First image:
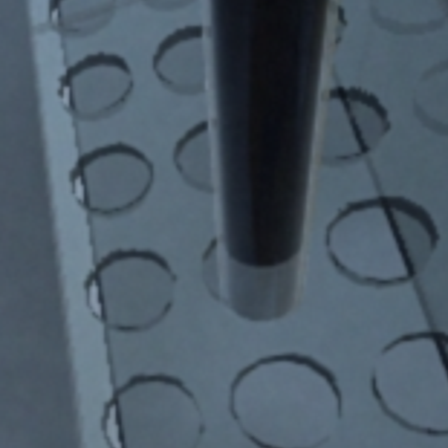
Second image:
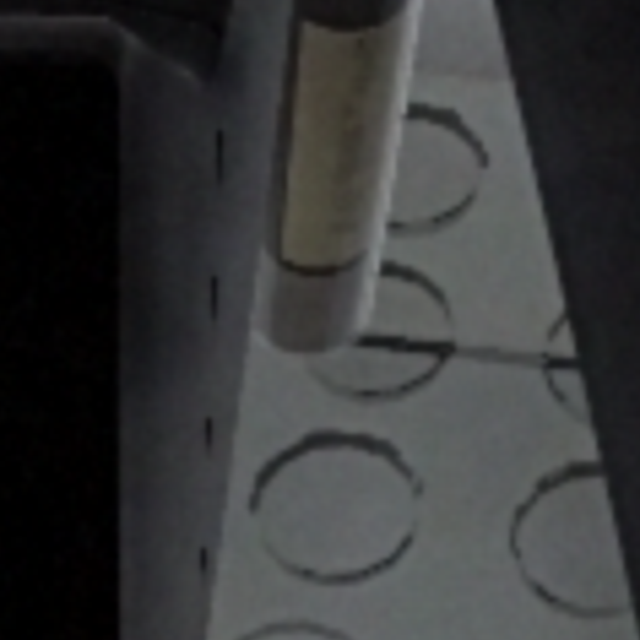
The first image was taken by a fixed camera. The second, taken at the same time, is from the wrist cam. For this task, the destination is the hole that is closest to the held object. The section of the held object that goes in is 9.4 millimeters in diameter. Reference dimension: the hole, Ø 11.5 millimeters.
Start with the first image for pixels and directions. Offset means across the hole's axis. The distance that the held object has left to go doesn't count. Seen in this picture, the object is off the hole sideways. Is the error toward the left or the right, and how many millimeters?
Toward the right, 1.6 mm
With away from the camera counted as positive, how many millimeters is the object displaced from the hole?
-4.9 mm
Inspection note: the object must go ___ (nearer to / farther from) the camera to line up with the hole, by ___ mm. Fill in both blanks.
Farther from, 4.9 mm
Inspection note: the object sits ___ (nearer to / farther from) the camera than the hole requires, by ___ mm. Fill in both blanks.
Nearer to, 4.9 mm
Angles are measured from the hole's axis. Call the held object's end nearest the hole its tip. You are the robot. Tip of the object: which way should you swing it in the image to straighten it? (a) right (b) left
b
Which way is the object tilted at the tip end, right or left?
Right
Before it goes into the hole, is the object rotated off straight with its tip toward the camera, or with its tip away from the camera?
It's rotated with its tip toward the camera.
